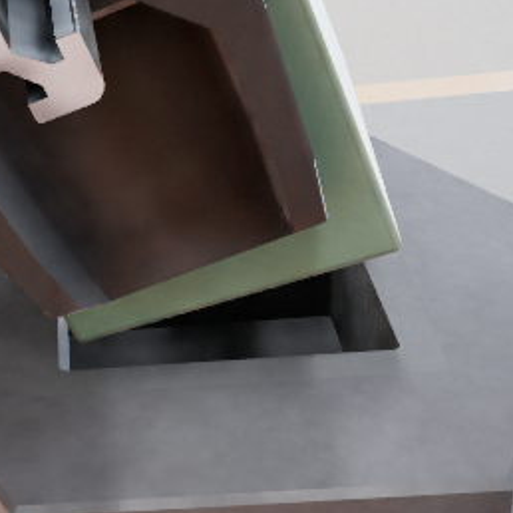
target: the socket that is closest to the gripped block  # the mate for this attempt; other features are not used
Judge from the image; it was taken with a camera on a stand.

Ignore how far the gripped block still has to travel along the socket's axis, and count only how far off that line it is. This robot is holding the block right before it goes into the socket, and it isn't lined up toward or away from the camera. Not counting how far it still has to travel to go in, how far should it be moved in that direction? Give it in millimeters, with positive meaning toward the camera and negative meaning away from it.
-2.0 mm
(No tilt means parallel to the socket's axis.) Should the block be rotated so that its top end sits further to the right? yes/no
yes
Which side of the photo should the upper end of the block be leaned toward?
The right.
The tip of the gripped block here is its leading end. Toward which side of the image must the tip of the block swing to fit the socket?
Left
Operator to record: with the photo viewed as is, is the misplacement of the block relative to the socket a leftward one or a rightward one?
Rightward
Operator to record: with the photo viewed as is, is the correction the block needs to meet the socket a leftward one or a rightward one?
Leftward
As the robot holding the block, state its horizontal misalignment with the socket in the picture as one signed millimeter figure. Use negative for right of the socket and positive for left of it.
-1.5 mm
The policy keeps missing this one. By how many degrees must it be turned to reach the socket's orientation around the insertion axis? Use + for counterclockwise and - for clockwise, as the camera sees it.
4°
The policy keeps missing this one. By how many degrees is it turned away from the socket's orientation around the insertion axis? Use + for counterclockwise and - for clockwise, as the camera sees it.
-4°
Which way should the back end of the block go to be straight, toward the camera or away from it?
Away from the camera, by 11°.
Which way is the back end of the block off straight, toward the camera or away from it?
Toward the camera, by 11°.
